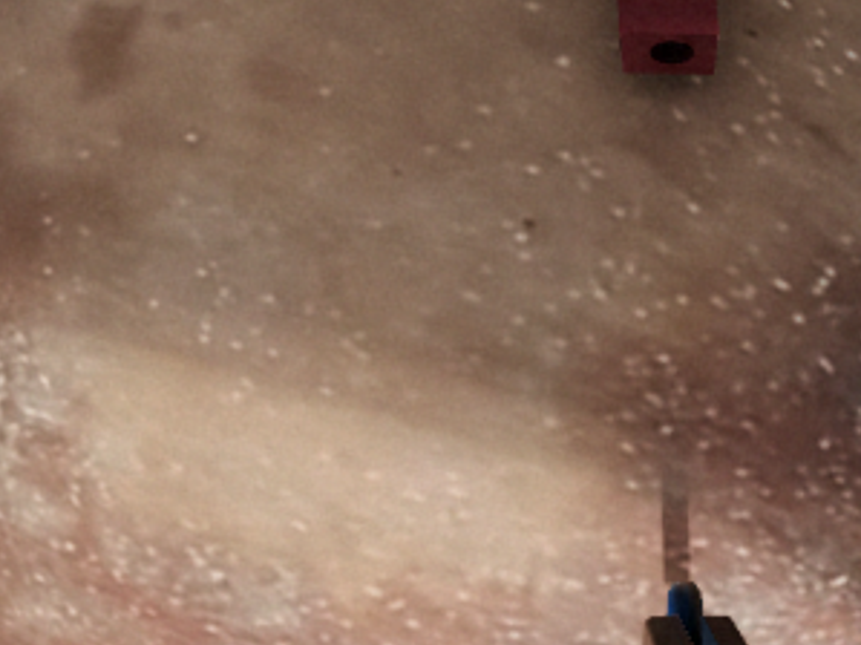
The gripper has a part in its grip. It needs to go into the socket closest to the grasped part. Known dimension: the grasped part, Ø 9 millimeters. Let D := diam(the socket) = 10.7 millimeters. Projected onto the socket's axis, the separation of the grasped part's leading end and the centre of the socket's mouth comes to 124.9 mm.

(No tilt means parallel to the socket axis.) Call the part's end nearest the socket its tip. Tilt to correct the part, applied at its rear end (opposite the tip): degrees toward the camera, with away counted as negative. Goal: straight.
-16°

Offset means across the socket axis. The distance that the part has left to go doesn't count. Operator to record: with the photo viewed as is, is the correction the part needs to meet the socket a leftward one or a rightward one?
Leftward

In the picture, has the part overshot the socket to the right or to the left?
It has overshot to the right.

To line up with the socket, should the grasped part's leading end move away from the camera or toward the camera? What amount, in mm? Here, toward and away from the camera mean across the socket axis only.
0.1 mm away

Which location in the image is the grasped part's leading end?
(683, 583)

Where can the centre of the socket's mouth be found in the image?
(671, 52)

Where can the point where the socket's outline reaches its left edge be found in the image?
(649, 53)

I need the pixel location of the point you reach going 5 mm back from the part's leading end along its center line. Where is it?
(684, 606)

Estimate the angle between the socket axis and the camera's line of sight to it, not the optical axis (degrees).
58

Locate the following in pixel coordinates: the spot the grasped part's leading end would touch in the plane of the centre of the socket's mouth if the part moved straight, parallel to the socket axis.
(680, 52)

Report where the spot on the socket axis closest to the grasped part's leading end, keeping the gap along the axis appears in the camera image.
(674, 582)
